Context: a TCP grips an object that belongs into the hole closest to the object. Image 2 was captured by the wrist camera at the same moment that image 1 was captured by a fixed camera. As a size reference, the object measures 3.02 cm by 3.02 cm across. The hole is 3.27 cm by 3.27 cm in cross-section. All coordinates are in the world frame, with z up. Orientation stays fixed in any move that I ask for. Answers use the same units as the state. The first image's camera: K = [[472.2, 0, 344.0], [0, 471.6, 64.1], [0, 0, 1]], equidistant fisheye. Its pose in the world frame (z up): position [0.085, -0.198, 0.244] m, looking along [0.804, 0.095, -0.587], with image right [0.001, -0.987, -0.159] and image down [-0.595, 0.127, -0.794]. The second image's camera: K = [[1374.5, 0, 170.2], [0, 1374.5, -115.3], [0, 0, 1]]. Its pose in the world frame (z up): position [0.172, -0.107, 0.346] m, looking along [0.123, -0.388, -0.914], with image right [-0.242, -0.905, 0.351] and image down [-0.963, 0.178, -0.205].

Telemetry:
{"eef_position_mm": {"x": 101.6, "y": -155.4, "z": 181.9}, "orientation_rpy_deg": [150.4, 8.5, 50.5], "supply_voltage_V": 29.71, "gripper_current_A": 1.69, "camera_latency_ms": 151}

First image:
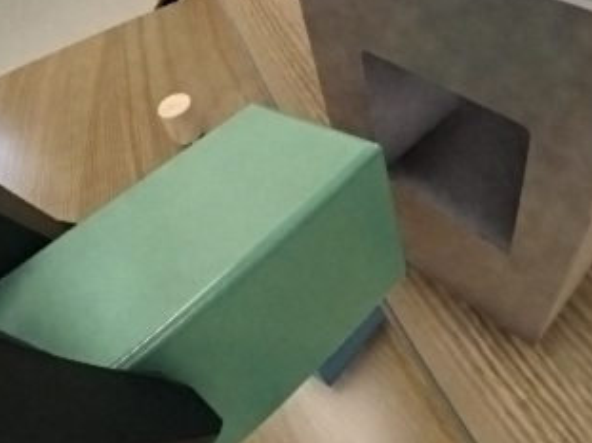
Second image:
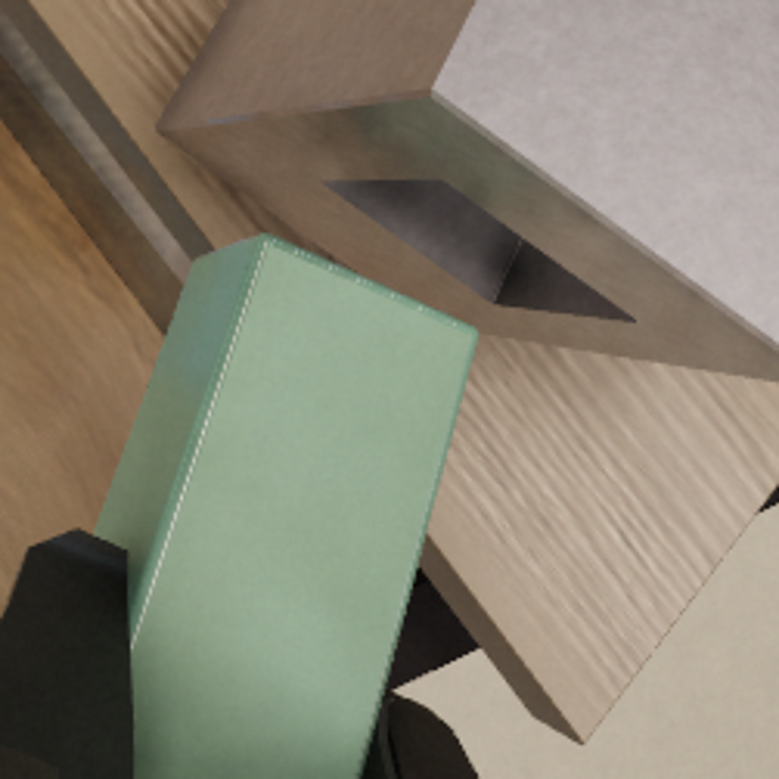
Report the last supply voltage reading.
29.71 V
